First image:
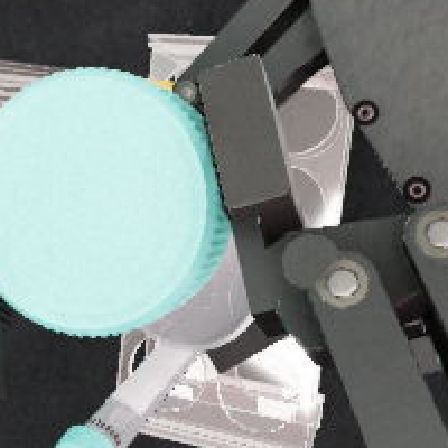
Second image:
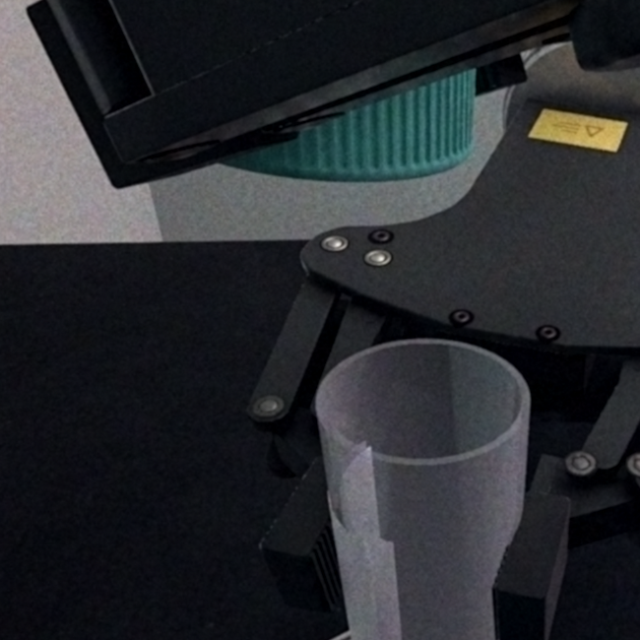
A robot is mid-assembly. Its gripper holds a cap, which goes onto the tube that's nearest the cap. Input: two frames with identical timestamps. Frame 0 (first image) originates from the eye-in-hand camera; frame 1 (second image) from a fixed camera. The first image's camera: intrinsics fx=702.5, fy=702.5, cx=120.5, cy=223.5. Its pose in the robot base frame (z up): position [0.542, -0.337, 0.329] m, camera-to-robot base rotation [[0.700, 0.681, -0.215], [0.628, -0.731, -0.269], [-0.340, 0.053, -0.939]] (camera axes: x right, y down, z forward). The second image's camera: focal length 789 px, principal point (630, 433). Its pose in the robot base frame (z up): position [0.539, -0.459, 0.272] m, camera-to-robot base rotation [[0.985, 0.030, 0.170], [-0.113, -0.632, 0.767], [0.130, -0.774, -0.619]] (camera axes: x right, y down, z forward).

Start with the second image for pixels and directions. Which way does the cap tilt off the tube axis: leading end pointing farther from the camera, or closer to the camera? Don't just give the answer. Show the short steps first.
Leading end at (324, 131)
10 mm back along its center line: (319, 38)
If it were straight, that would be at (314, 39)
The difference has a component of 1.3 px farther from the camera
At about 2.42 px/mm, that's 1.3 / 2.42 = 0.5 mm
Its back end leans asin(0.5 / 10) = 3° that way, so its leading end points closer to the camera
Answer: closer

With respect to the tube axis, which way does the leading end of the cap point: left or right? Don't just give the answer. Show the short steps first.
Leading end at (324, 131)
10 mm back along its center line: (319, 38)
If it were straight, that would be at (314, 39)
The difference has a component of 5.3 px right
At about 9.81 px/mm, that's 5.3 / 9.81 = 0.5 mm
Its back end leans asin(0.5 / 10) = 3° that way, so its leading end points left
Answer: left

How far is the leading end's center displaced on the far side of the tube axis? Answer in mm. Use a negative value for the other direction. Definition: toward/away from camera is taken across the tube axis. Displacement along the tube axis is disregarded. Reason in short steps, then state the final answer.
The second image: leading end at (324, 131), tube at (426, 395)
The first image: leading end at (112, 202), tube at (187, 275)
Let g be the gap along the axis, d the offset away from the second image's camera, and s the offset to the right in the second image
s ≈ -9.8 mm
In the second image it looks 31.0 mm out along the axis: 0.8 g + 0.59 d + 0.03 s = 31.0
In the first image it looks 4.9 mm out along the axis: 0.28 g - 0.83 d - 0.48 s = 4.9
Solving: g = 31.5 mm, d = 10.4 mm
Answer: 10.4

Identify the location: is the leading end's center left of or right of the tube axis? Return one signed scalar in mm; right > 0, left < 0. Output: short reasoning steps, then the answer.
Leading end at (324, 131), tube at (426, 395)
Gap along the axis ≈ 31.4 mm
Pushed straight on, it lands at (348, 356)
Its miss has a component of 74.3 px left
Scale that way ≈ 7.55 px/mm
Offset = 74.3 / 7.55 = 9.8 mm
Answer: -9.8
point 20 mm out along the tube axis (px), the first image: (155, 290)
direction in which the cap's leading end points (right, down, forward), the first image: [0.27, -0.04, 0.96]
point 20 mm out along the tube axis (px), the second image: (421, 260)
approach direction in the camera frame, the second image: [-0.13, 0.77, 0.62]
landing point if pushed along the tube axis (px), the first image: (173, 198)
